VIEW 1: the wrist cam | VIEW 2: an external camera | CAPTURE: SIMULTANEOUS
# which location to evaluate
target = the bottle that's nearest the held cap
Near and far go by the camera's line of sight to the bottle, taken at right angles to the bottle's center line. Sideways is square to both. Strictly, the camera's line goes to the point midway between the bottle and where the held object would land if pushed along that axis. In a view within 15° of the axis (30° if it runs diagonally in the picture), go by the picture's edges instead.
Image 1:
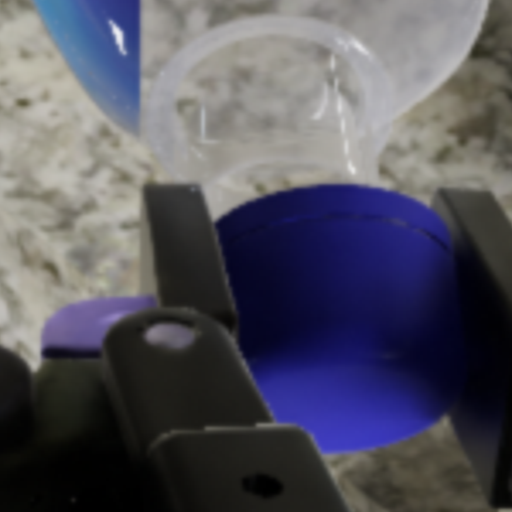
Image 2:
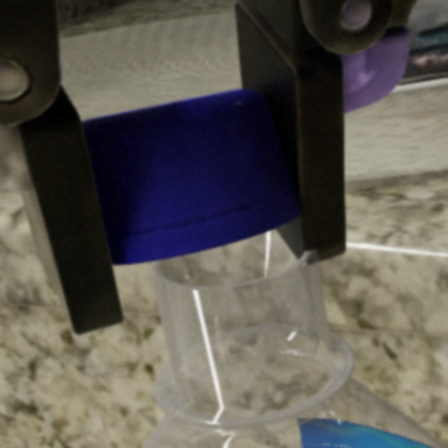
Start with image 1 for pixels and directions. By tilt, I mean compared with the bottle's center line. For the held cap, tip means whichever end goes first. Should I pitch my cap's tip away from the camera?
Yes.

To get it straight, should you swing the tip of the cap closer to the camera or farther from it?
farther
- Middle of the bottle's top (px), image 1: x=279, y=229
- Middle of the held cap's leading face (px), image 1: x=320, y=254
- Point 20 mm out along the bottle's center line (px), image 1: x=292, y=357
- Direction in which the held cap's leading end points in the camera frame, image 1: [0.00, -0.84, 0.55]
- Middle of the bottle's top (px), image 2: x=234, y=255
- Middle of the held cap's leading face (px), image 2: x=203, y=236
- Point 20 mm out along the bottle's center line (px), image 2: x=211, y=131
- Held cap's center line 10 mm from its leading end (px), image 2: x=183, y=171
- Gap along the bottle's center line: 5 mm
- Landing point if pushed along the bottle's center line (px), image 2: x=208, y=264
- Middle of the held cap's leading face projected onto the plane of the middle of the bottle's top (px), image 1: x=316, y=226

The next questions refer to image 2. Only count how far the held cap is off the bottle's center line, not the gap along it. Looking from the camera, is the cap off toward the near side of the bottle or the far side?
Near side

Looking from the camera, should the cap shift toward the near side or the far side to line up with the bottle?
Far side
